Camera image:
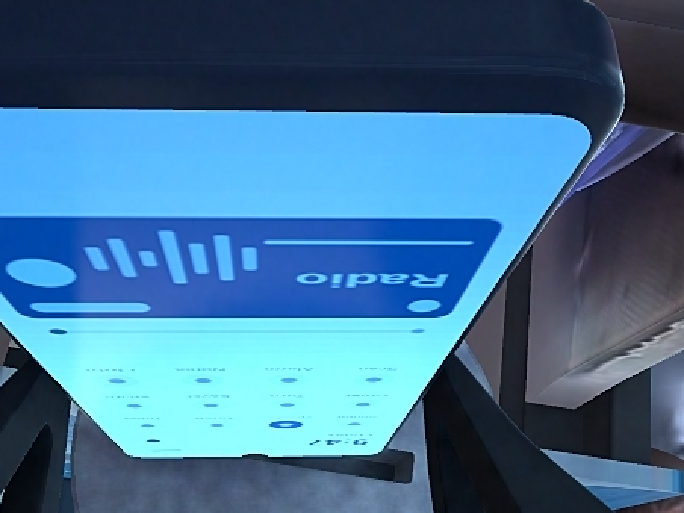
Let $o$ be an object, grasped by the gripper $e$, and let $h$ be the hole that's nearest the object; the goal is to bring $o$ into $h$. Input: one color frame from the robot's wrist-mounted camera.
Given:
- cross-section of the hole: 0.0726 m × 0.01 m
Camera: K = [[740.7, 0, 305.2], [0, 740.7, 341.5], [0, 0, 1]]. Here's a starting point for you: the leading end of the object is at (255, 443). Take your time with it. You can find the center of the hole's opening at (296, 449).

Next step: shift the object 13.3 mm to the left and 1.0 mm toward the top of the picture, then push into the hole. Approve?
No. That move goes the wrong way. Swing the object's back end 4.6 deg to the right and 2.2 deg toward the bottom of the picture, pivoting on its leading end. Roll it 9.1 deg clockwise, as seen from its back end. Move the object 13.3 mm to the right and 1.0 mm toward the top of the picture. Then push it straight in.

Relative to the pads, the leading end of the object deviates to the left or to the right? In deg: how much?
0.0 deg
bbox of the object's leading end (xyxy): [138, 426, 370, 459]
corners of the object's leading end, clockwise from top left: (139, 428), (369, 426), (370, 457), (138, 459)

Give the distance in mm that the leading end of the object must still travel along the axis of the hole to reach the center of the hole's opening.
Hard to tell when looking along the axis: probably 4 to 28 mm. A look from the side would settle it.
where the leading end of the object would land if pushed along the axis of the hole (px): (252, 452)
